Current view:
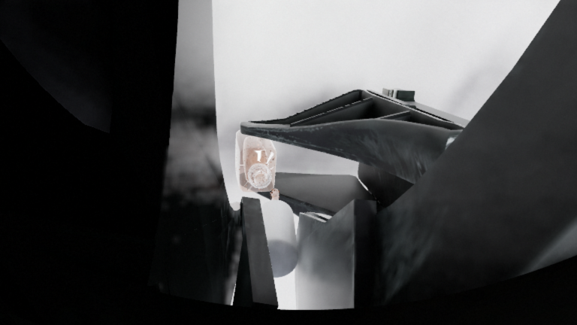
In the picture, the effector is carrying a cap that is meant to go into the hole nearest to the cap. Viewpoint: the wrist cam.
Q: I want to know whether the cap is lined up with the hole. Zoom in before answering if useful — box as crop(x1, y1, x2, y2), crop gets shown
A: crop(210, 150, 310, 250)
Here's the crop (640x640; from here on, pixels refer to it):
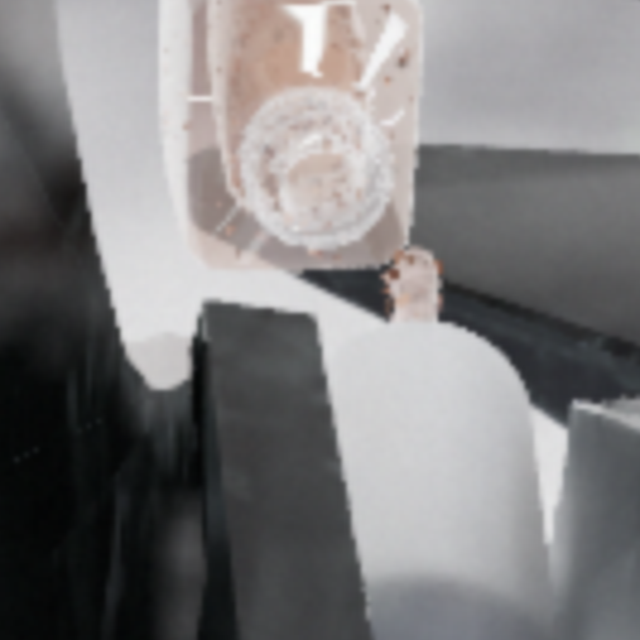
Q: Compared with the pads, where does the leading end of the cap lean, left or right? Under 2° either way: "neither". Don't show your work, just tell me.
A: neither
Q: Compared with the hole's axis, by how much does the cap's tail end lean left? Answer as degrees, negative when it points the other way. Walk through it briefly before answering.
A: Leading end at (412, 268)
30 mm back along its center line: (414, 468)
If it were straight, that would be at (492, 477)
The difference has a component of 70.9 px left
At about 16.36 px/mm, that's 70.9 / 16.36 = 4.3 mm
Its tail end leans asin(4.3 / 30) = 8° that way, so its leading end points right
So: +8
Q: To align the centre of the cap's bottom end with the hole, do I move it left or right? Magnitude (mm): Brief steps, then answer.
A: Leading end at (412, 268), hole at (323, 190)
Gap along the axis ≈ 10.2 mm
Pushed straight in, it lands at (391, 213)
Its miss has a component of 57.0 px right
Scale that way ≈ 12.68 px/mm
Offset = 57.0 / 12.68 = 4.5 mm
So: Left, 4.5 mm
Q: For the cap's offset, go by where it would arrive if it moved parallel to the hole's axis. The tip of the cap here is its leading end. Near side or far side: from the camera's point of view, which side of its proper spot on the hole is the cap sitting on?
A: Far side
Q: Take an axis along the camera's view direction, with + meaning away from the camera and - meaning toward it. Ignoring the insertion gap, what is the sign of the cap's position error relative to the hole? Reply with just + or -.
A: +
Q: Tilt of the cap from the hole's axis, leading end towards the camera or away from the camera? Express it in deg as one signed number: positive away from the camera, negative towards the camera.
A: +4
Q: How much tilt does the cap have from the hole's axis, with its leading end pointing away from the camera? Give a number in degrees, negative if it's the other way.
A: +4
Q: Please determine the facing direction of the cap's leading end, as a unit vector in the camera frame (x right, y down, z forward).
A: [-0.04, -0.32, 0.95]
